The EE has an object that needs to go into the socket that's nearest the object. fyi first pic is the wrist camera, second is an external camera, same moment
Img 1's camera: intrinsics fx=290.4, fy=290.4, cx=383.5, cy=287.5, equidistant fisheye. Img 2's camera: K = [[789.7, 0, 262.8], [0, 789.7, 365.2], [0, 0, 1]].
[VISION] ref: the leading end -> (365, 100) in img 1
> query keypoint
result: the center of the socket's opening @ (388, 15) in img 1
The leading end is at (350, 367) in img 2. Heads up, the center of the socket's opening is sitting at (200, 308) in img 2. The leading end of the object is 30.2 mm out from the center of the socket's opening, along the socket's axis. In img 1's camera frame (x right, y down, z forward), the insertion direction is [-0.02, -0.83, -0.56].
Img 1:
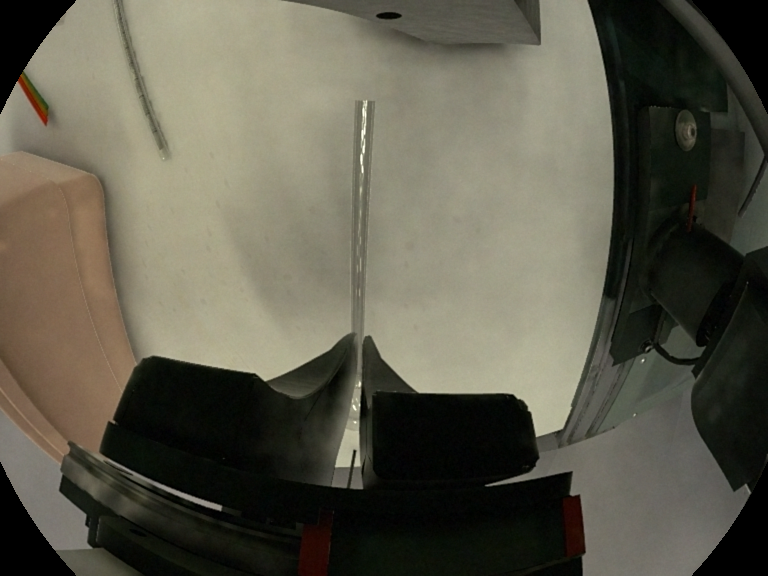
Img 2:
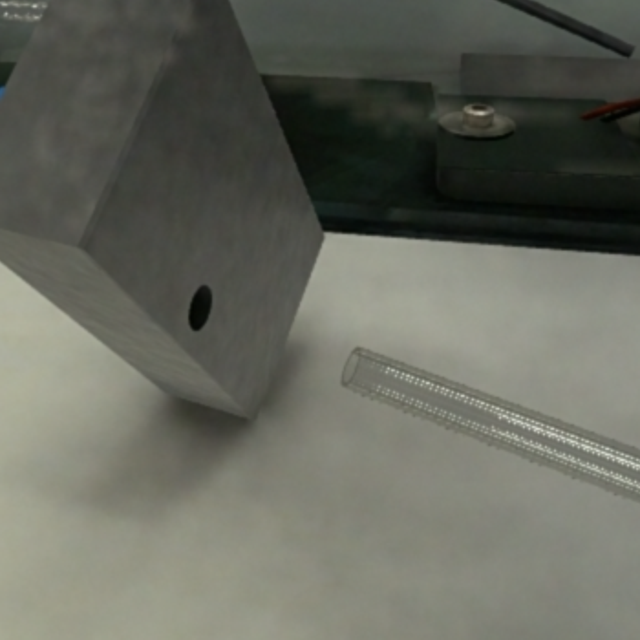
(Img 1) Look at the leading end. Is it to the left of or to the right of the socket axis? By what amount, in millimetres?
left, 7.9 mm

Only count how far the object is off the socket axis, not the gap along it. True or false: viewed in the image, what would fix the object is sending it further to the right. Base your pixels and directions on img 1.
True

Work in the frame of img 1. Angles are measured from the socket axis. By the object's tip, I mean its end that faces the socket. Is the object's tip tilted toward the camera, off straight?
Yes.

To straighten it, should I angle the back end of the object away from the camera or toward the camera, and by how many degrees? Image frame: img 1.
Toward the camera, 3 degrees

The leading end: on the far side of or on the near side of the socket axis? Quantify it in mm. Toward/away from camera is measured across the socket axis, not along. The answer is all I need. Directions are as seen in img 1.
near side, 1.9 mm

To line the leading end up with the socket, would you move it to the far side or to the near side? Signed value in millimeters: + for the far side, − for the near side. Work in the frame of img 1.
1.9

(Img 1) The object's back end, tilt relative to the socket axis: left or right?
left

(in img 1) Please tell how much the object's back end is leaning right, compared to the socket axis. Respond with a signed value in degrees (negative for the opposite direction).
-5
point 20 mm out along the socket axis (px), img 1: (389, 70)
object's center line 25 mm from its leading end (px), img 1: (361, 173)
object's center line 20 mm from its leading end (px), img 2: (480, 416)
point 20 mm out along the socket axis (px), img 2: (308, 336)
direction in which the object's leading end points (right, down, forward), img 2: [-0.86, -0.34, 0.38]
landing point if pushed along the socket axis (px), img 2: (175, 320)
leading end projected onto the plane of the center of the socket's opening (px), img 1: (363, 14)
